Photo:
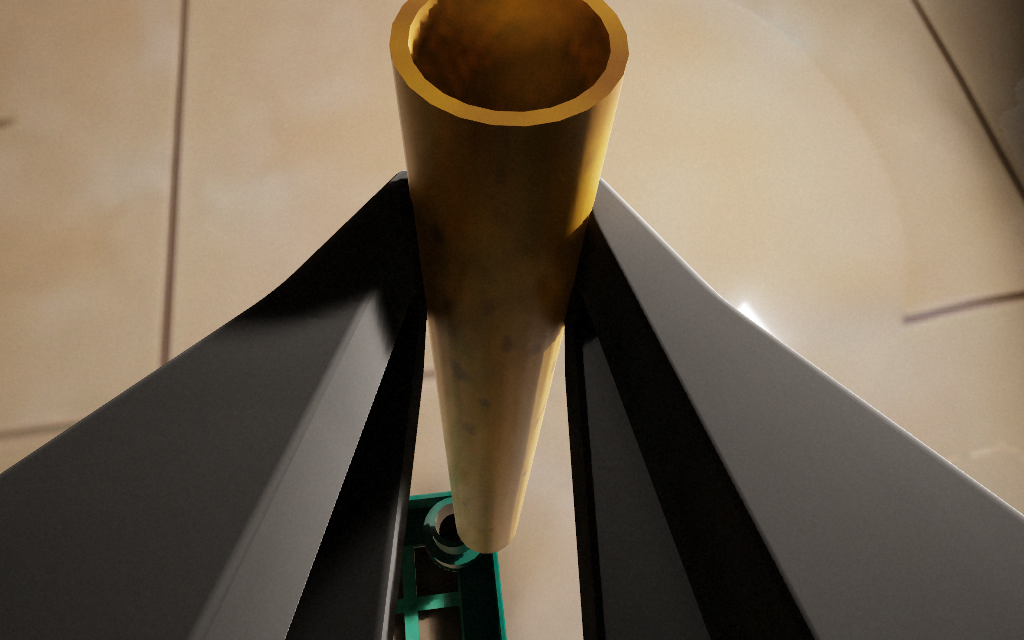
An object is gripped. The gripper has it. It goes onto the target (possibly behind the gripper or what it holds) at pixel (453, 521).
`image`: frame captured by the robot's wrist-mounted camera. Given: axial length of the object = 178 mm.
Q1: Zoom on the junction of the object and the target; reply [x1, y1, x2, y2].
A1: [420, 430, 590, 600]
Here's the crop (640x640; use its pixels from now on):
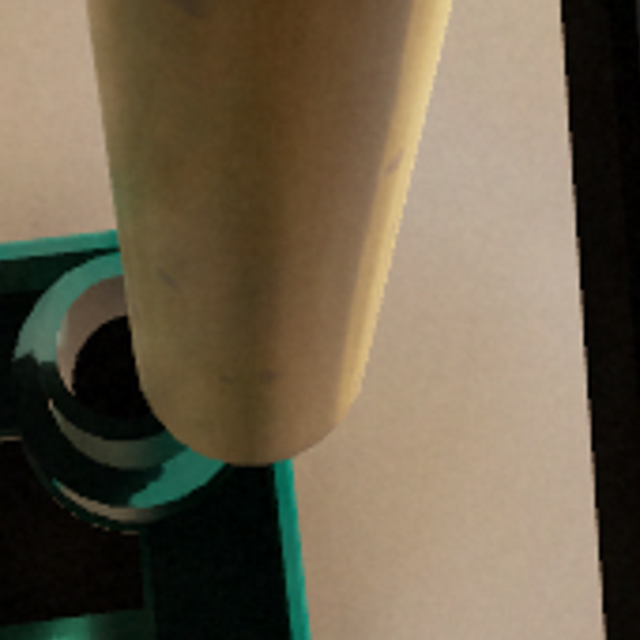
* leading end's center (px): [251, 344]
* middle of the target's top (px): [126, 346]
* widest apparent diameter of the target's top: 191 px
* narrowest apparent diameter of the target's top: 180 px
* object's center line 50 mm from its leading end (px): [259, 177]
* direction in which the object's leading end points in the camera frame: [-0.04, 0.49, 0.87]
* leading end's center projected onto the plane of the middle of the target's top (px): [250, 351]

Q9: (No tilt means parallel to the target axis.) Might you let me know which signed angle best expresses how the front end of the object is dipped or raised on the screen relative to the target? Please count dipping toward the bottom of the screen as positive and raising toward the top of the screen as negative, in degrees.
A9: +5.1°

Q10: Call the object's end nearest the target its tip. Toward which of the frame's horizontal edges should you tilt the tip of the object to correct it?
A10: Toward the top edge
